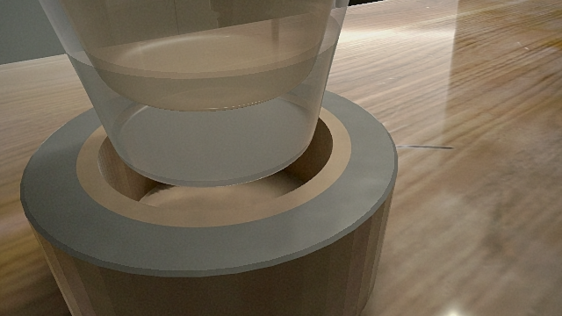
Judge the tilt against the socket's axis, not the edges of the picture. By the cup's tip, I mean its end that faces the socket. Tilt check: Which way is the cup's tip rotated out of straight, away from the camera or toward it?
The tip is rotated 3° away from the camera.

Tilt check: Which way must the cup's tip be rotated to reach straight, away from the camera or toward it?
The tip must be rotated 3° toward the camera.

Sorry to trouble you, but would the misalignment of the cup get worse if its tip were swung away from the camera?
Yes
